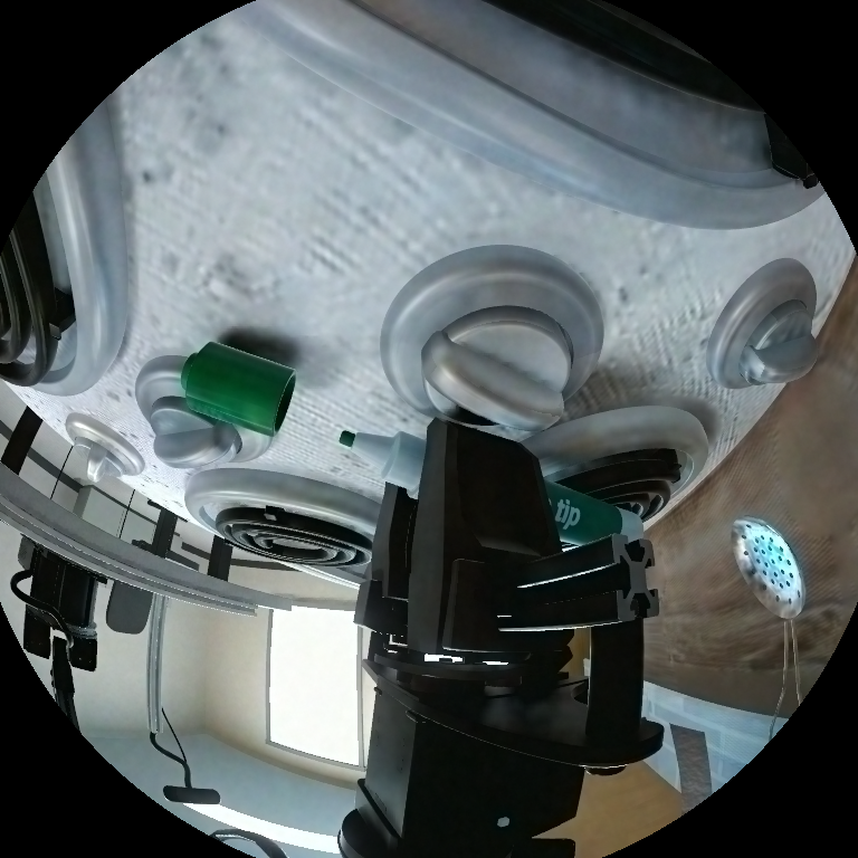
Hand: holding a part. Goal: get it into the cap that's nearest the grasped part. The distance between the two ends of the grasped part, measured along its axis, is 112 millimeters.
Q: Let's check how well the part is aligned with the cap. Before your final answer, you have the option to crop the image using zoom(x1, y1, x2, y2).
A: zoom(260, 290, 510, 540)
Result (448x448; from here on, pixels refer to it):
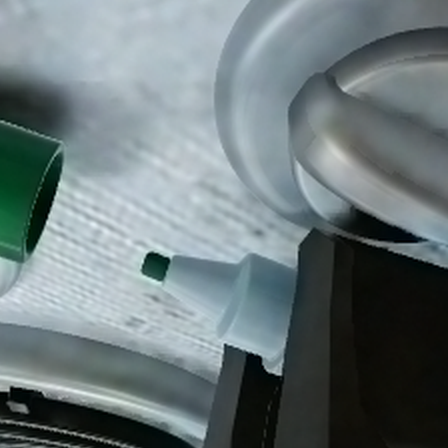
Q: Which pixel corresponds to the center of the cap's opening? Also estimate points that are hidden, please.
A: (44, 203)
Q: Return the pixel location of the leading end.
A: (143, 261)
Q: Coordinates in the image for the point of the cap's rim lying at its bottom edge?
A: (28, 254)
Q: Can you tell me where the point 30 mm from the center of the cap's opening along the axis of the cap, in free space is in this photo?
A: (252, 271)
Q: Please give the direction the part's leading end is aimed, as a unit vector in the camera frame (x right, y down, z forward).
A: [-0.90, -0.36, -0.25]
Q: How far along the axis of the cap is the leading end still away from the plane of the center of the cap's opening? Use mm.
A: 15 mm
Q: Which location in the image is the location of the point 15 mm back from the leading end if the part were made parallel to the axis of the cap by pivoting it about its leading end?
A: (243, 293)
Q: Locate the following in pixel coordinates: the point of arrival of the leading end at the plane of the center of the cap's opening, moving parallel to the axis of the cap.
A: (40, 227)
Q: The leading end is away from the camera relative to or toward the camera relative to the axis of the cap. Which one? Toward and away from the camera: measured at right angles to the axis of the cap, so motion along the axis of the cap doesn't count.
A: Away
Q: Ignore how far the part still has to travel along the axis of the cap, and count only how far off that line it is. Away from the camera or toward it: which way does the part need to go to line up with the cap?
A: toward
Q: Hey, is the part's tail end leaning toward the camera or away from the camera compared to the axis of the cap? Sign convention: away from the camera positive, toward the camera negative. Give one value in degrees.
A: -2
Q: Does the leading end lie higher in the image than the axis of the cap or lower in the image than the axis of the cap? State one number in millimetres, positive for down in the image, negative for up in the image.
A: 3
